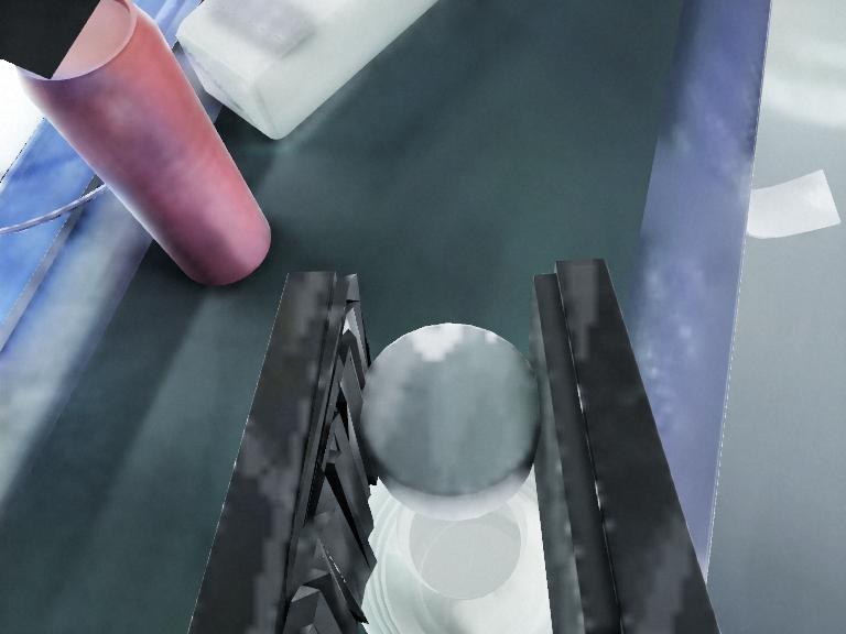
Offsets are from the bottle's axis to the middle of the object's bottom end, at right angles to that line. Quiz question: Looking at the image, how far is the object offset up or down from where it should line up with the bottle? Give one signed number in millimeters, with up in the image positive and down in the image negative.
+11 mm
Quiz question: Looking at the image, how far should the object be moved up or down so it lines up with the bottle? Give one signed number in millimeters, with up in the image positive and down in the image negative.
-11 mm
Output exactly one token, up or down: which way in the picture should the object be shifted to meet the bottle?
down
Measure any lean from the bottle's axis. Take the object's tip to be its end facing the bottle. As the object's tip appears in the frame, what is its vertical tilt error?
Tip tilted down
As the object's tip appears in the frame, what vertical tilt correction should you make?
Tip tilted up
